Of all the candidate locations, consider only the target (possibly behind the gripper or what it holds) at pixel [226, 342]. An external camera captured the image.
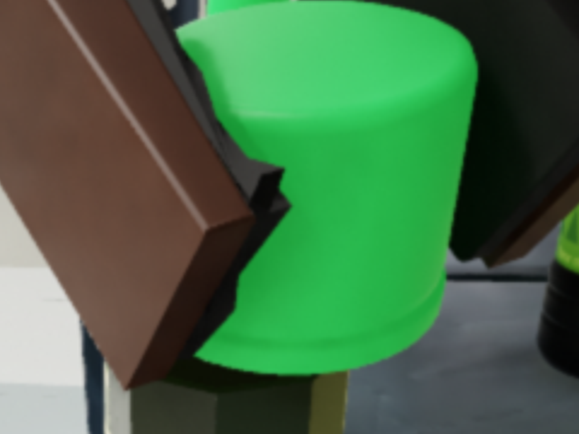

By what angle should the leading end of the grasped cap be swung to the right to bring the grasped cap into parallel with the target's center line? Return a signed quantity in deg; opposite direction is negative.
1
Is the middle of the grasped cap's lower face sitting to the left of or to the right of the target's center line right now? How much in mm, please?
5.3 mm right
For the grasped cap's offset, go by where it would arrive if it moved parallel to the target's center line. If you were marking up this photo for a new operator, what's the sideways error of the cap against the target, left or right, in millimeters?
Right, 5.3 mm
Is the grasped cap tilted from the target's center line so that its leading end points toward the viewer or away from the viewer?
away
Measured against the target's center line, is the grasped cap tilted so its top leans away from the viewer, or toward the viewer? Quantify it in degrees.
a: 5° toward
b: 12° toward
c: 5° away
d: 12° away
b
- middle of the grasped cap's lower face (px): [281, 288]
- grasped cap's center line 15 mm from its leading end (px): [294, 154]
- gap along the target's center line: 5.9 mm
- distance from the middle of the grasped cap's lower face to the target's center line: 5.3 mm
